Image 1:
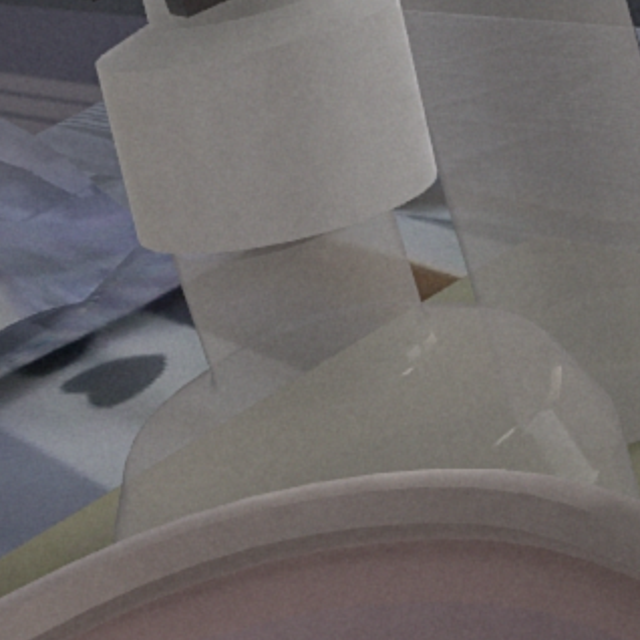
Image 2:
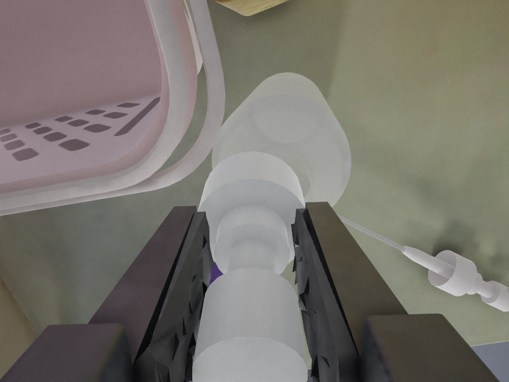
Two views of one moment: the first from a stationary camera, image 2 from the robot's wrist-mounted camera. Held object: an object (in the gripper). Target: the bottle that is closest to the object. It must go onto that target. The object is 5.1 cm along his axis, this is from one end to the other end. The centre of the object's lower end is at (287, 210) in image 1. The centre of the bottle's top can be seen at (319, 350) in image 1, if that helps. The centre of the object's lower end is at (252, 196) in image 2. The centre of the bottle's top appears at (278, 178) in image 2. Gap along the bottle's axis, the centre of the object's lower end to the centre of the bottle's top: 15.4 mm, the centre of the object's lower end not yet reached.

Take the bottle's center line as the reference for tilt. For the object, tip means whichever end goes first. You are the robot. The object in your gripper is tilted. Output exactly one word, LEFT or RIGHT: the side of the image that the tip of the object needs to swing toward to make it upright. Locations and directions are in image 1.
RIGHT

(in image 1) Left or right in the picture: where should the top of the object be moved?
Left
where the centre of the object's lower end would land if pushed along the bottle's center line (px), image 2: (258, 176)
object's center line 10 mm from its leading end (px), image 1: (264, 92)

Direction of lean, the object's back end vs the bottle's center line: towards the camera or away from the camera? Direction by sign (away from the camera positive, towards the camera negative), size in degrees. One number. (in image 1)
7

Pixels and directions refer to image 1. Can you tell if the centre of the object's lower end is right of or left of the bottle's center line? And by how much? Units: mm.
1 mm right

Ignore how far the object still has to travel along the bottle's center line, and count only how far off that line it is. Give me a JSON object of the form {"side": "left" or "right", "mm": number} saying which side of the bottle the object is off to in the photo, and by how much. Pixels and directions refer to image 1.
{"side": "right", "mm": 1}
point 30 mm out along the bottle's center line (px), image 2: (273, 224)
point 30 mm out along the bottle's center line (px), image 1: (216, 31)
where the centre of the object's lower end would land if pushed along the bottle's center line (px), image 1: (339, 374)
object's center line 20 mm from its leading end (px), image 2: (251, 244)

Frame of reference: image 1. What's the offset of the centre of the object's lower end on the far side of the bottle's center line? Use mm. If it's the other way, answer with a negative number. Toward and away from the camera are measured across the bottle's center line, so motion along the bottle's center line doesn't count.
-6

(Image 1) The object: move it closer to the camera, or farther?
Farther
